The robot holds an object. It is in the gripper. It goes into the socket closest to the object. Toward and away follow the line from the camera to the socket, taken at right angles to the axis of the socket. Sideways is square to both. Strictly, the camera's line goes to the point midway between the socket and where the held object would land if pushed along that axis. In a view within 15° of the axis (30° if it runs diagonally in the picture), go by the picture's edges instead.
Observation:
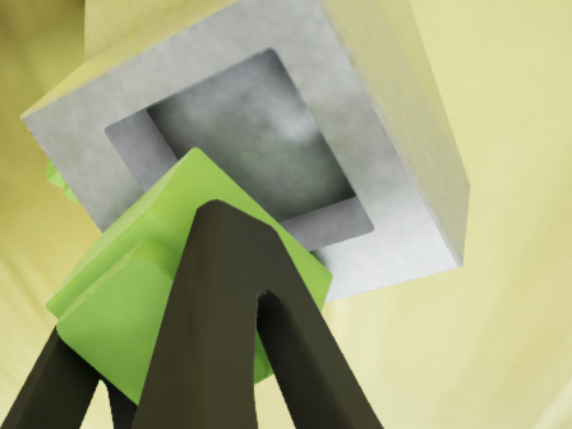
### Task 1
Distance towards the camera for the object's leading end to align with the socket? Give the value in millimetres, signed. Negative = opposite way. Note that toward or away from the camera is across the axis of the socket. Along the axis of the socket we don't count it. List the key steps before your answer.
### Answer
Leading end at (207, 258), socket at (234, 178)
Gap along the axis ≈ 0.8 mm
Pushed straight in, it lands at (208, 255)
Its miss has a component of 80.0 px away from the camera
Scale that way ≈ 4.66 px/mm
Offset = 80.0 / 4.66 = 17.2 mm
=> 17.2

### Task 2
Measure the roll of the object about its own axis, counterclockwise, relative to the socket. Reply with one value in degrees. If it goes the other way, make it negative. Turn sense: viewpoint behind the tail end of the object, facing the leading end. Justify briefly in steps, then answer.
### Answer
Across its leading end, its midline runs from (140, 197) to (272, 317)
Matched to the socket, that would run from (159, 185) to (252, 326)
So it's rolled about 17° counterclockwise
=> 17

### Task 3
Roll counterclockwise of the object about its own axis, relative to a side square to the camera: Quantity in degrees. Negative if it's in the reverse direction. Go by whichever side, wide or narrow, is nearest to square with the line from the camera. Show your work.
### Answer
Across its leading end, its midline runs from (140, 197) to (272, 317)
Square to the camera, that would run from (128, 214) to (287, 303)
So it's rolled about 17° clockwise
=> -17

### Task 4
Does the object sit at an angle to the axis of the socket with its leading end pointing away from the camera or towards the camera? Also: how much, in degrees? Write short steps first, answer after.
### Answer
Leading end at (207, 258)
10 mm back along its center line: (187, 293)
If it were straight, that would be at (188, 293)
The difference has a component of 0.1 px away from the camera
At about 4.37 px/mm, that's 0.1 / 4.37 = 0.0 mm
Its tail end leans asin(0.0 / 10) = 0° that way
=> 0 degrees

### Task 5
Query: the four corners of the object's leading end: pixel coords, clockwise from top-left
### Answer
(93, 242), (196, 144), (335, 276), (216, 353)

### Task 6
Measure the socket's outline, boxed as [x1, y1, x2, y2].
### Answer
[102, 44, 376, 283]
